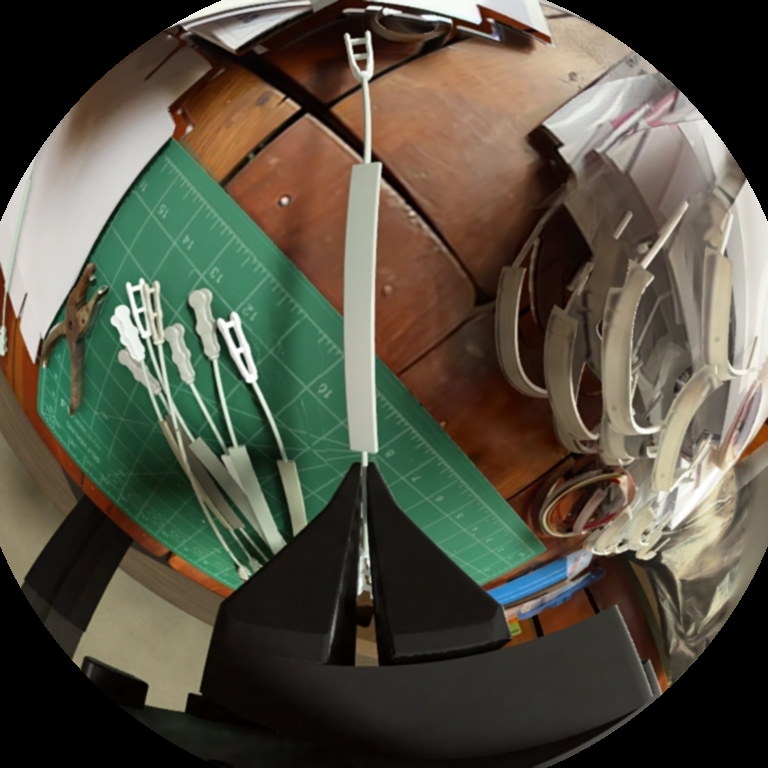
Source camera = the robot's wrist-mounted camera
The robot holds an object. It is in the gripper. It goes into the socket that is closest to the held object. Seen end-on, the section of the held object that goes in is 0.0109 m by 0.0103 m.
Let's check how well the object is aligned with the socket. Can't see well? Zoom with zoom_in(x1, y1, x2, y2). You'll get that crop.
zoom_in(330, 540, 440, 650)
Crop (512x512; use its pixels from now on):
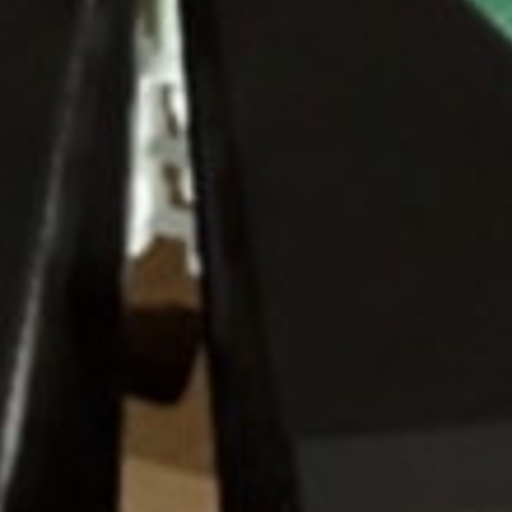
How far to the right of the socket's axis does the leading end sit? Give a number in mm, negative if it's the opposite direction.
6.1
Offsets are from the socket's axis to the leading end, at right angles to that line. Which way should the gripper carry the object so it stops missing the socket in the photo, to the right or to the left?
It should carry it to the left.
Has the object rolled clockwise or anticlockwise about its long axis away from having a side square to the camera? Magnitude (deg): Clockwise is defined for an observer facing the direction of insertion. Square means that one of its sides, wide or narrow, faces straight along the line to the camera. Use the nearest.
27° clockwise
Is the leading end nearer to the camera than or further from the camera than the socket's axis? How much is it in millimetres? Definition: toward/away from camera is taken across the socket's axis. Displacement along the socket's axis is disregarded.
5.4 mm further
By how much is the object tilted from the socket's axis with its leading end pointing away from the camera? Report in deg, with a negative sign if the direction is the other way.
-12
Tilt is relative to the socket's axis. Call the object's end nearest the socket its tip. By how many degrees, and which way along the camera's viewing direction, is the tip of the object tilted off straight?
12° toward the camera
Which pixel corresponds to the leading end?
(180, 245)
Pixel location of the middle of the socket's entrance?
(142, 346)
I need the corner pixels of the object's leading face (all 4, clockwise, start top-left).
(151, 206), (239, 230), (212, 286), (120, 259)
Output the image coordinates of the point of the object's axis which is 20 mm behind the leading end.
(168, 132)
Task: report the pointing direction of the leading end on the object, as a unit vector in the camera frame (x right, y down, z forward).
[0.03, 0.98, 0.22]
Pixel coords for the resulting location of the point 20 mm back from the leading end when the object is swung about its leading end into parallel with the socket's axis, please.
(170, 165)
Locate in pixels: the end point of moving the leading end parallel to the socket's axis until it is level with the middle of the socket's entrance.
(188, 300)
